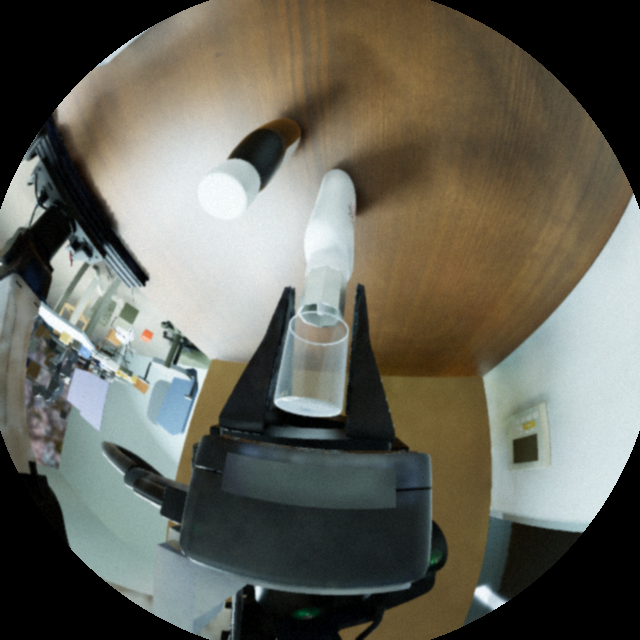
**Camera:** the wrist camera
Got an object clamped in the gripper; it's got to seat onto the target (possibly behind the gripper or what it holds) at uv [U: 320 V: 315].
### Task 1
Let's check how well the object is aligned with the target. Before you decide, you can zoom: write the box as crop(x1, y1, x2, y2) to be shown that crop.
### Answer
crop(210, 290, 410, 490)
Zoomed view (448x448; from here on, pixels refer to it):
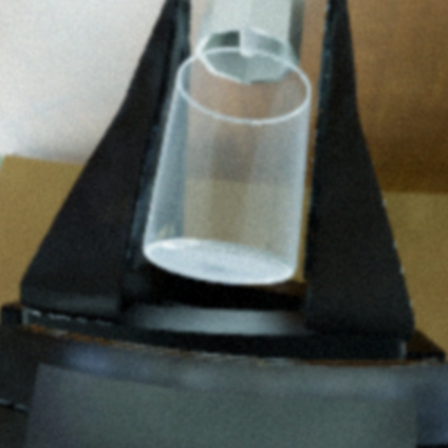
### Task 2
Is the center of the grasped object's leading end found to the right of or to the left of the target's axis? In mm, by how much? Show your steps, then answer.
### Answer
Leading end at (243, 87), target at (246, 57)
Gap along the axis ≈ 10.0 mm
Pushed straight on, it lands at (249, 52)
Its miss has a component of 1.9 px to the right
Scale that way ≈ 4.15 px/mm
Offset = 1.9 / 4.15 = 0.5 mm
Final answer: 0.5 mm right
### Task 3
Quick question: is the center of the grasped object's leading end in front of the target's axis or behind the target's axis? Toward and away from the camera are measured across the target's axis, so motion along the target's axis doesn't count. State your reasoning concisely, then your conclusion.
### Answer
Leading end at (243, 87), target at (246, 57)
Gap along the axis ≈ 10.0 mm
Pushed straight on, it lands at (249, 52)
Its miss has a component of 5.2 px toward the viewer
Scale that way ≈ 2.31 px/mm
Offset = 5.2 / 2.31 = 2.3 mm
Final answer: in front
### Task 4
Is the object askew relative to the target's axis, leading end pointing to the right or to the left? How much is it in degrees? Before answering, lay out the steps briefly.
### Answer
Leading end at (243, 87)
30 mm back along its center line: (226, 211)
If it were straight, that would be at (224, 213)
The difference has a component of 1.8 px to the right
At about 4.94 px/mm, that's 1.8 / 4.94 = 0.4 mm
Its tail end leans asin(0.4 / 30) = 1° that way, so its leading end points to the left
Final answer: 1° left
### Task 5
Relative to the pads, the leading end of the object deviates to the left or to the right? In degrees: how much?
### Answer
1° right
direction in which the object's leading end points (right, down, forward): [0.12, -0.81, 0.57]
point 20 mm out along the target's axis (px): (235, 130)
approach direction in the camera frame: [0.13, -0.83, 0.54]
